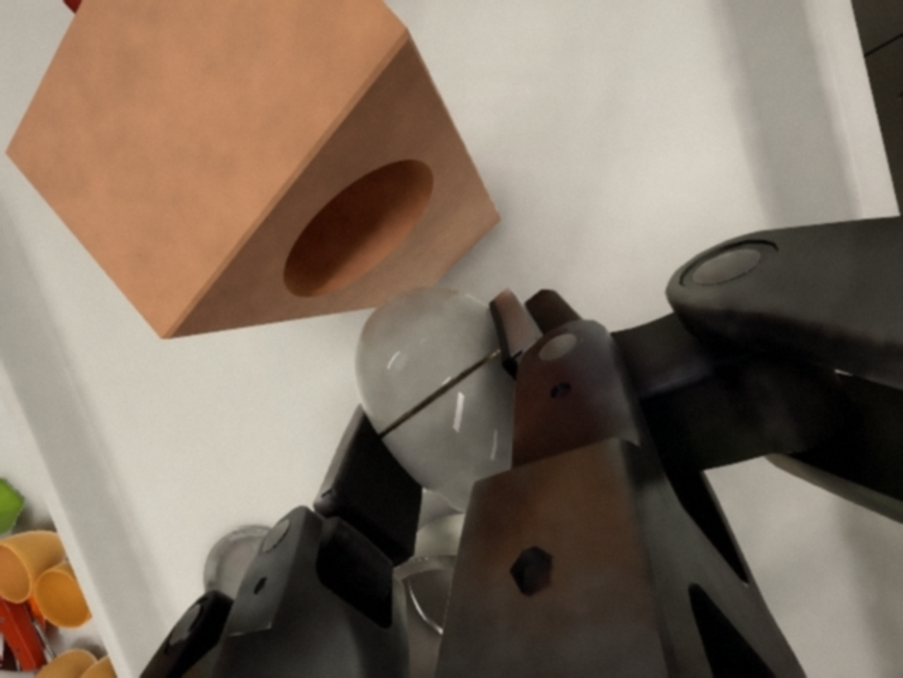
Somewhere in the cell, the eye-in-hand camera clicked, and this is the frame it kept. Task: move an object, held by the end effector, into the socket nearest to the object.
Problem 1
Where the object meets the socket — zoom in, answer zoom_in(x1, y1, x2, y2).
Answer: zoom_in(140, 20, 620, 500)
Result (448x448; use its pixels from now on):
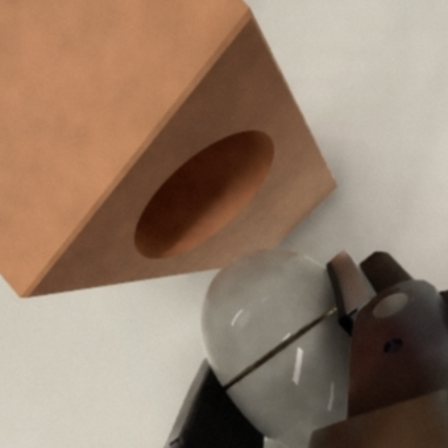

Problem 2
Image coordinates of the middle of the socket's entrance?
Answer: [210, 201]

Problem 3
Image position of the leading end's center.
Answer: [232, 263]

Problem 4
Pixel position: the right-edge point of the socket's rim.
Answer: [274, 147]

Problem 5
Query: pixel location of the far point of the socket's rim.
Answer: [226, 224]

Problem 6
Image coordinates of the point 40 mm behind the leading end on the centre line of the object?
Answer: [321, 387]

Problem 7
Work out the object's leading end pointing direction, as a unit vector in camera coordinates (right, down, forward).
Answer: [-0.59, -0.80, 0.10]

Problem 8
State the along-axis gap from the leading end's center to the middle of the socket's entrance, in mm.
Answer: 12 mm

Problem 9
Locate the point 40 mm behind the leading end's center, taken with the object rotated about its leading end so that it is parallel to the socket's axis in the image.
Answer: [331, 377]

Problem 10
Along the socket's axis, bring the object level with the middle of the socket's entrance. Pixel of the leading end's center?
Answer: [202, 229]

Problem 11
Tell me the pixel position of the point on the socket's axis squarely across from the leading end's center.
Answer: [243, 240]

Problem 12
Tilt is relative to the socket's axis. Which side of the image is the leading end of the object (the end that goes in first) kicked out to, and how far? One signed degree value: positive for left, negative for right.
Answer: -5°

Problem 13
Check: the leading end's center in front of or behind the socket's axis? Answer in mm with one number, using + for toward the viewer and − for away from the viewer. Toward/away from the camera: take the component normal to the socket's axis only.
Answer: -10

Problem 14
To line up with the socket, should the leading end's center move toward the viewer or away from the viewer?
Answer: toward

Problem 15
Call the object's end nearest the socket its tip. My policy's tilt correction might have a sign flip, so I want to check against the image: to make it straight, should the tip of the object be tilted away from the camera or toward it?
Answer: The tip should be tilted toward the camera.

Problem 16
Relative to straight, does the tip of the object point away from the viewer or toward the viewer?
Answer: away
